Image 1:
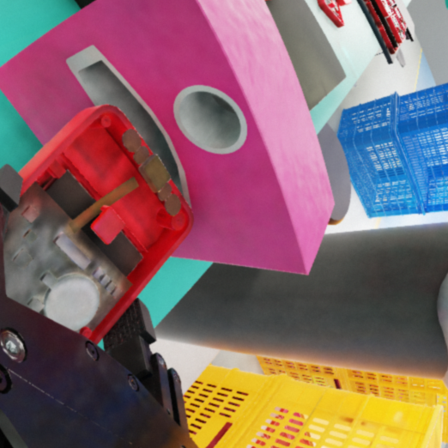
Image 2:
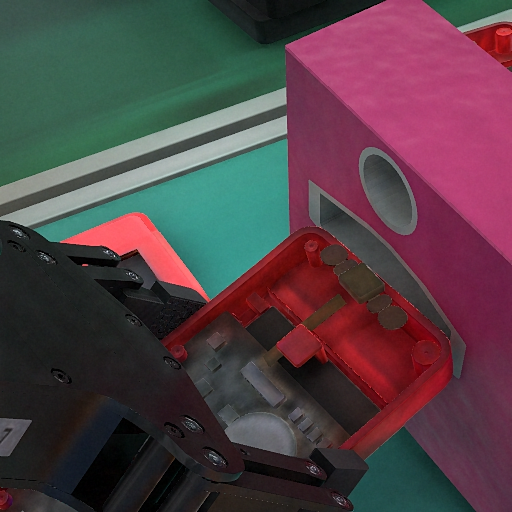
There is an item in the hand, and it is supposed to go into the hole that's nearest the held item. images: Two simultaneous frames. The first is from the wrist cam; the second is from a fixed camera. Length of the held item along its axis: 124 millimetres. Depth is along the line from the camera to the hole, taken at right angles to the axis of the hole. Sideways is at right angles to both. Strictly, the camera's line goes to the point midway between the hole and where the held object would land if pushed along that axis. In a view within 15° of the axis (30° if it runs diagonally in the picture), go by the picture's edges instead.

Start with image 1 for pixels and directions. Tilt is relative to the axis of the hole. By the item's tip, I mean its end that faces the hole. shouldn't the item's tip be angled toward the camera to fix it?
no

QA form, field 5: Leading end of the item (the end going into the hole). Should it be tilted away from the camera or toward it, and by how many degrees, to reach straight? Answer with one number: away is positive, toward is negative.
13°

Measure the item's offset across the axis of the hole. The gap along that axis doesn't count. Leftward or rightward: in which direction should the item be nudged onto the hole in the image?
Leftward
